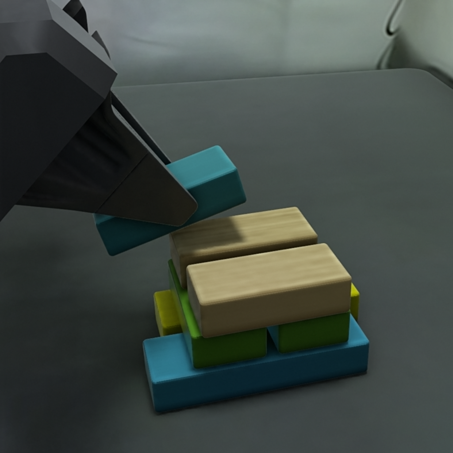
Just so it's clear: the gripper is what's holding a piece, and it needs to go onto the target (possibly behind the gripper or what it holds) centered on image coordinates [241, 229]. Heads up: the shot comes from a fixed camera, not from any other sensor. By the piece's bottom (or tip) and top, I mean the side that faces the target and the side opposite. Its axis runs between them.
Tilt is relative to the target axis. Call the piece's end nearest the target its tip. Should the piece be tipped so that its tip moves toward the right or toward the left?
Its tip should move toward the left.
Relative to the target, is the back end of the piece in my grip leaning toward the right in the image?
No
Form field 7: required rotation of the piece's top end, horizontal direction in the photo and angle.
Right, 14°
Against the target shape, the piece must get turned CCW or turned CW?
CW
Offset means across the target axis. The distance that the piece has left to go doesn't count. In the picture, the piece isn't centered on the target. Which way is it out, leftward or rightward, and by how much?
Leftward, 26.9 mm
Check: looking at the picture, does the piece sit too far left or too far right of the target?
Too far left
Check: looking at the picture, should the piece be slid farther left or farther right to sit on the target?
Farther right
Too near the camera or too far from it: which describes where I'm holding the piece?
Too near the camera.
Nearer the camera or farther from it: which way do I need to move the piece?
Farther from it.
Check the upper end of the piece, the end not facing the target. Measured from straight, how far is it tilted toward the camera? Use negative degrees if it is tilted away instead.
2°
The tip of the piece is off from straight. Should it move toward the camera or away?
toward
